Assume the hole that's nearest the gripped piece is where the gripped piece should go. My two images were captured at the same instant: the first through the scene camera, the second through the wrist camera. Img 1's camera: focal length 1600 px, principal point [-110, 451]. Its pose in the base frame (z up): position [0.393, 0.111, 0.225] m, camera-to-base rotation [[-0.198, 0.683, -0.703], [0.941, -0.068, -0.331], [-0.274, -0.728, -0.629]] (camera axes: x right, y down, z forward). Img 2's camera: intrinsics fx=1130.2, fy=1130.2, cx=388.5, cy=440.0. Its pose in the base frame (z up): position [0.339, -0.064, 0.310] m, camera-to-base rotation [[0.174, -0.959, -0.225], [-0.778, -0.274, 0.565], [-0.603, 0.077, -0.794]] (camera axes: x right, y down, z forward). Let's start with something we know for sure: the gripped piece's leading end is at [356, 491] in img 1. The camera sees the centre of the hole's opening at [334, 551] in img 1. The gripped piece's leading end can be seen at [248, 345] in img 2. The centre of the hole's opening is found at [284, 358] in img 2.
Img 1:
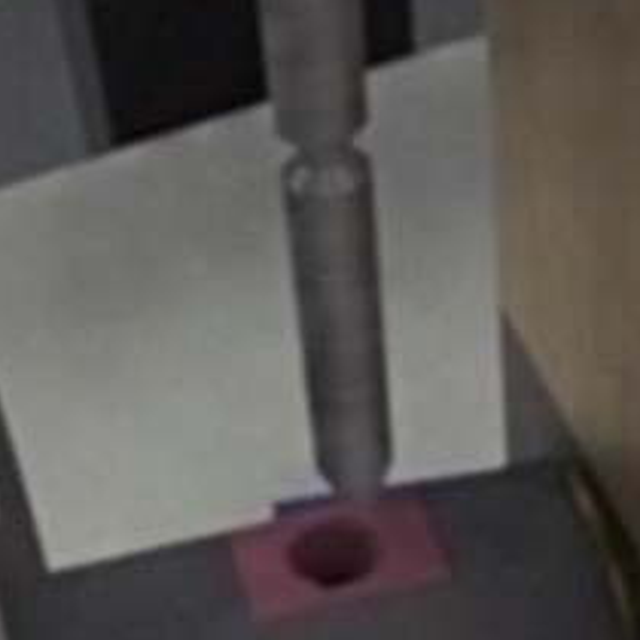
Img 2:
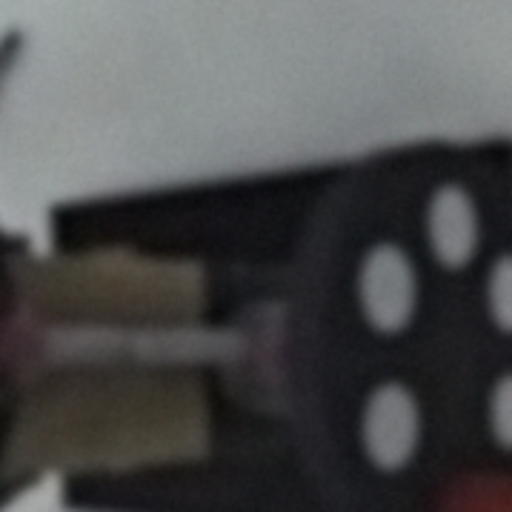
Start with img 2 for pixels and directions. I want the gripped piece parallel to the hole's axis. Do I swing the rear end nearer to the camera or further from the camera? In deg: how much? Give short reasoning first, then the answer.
Leading end at [248, 345]
50 mm back along its center line: [51, 345]
If it were straight, that would be at [55, 348]
The difference has a component of 3.2 px further from the camera
At about 3.4 px/mm, that's 3.2 / 3.4 = 0.9 mm
Its rear end leans asin(0.9 / 50) = 1° that way, so its leading end points nearer to the camera
Answer: 1° nearer

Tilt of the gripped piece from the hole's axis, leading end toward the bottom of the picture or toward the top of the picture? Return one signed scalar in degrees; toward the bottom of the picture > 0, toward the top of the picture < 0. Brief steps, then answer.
Leading end at [248, 345]
50 mm back along its center line: [51, 345]
If it were straight, that would be at [55, 348]
The difference has a component of 2.8 px toward the top of the picture
At about 5.52 px/mm, that's 2.8 / 5.52 = 0.5 mm
Its rear end leans asin(0.5 / 50) = 1° that way, so its leading end points toward the bottom of the picture
Answer: 1

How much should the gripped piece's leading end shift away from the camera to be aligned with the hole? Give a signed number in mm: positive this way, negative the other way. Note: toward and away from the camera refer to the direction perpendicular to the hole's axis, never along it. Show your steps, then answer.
Img 2: leading end at [248, 345], hole at [284, 358]
Img 1: leading end at [356, 491], hole at [334, 551]
Let g be the gap along the axis, d the offset away from img 2's camera, and s the offset downward in img 2
s ≈ -3.0 mm
In img 2 it looks 7.8 mm out along the axis: 0.67 g + 0.74 d + 0.01 s = 7.8
In img 1 it looks 2.4 mm across the axis (right is positive): 0.99 d - 0.14 s = 2.4
Solving: g = 9.5 mm, d = 2.0 mm
Answer: -2.0
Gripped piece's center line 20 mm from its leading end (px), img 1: [337, 292]
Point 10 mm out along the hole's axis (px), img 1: [322, 466]
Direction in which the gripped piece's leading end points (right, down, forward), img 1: [0.25, 0.73, 0.64]
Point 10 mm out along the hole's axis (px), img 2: [253, 359]
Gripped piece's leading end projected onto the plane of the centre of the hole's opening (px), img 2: [277, 345]
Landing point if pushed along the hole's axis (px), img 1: [366, 571]
